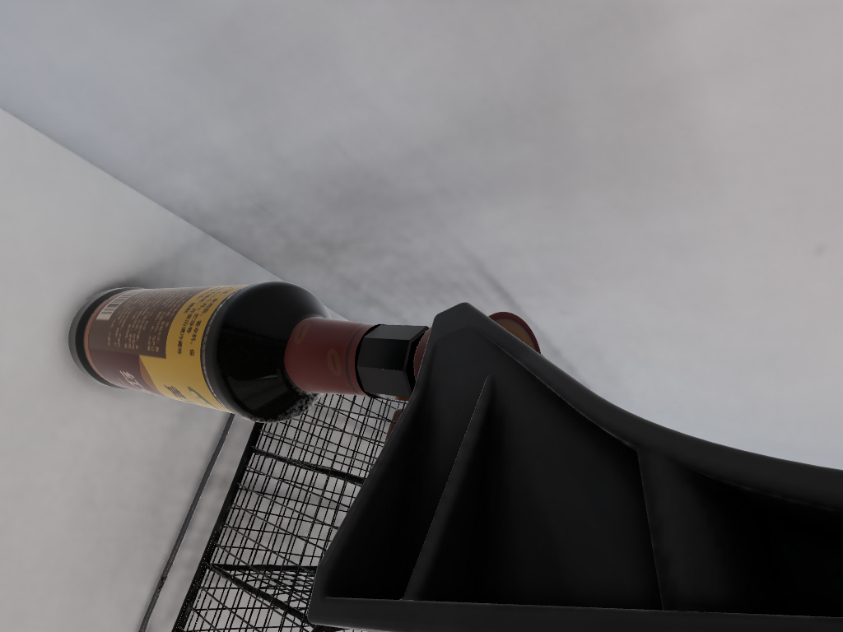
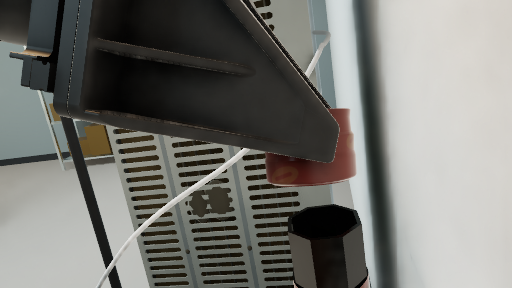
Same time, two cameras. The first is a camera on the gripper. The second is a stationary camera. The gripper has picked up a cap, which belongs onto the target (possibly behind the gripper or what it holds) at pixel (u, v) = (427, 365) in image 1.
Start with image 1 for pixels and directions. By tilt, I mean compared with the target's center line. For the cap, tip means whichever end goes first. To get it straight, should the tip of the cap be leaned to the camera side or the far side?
Lean it 15° to the camera side.

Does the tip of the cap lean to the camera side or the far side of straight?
It leans to the far side, by 15°.

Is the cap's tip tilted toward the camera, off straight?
No.

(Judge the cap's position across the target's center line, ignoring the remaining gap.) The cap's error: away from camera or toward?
Toward the camera.

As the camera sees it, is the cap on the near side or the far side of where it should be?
the near side

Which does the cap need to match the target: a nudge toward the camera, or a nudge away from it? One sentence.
It needs a nudge away from the camera.

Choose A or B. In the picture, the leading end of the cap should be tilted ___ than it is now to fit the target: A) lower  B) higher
B

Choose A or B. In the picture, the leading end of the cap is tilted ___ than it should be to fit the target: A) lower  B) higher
A

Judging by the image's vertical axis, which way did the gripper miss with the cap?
Down

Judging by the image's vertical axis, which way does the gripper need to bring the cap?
Up

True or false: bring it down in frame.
False
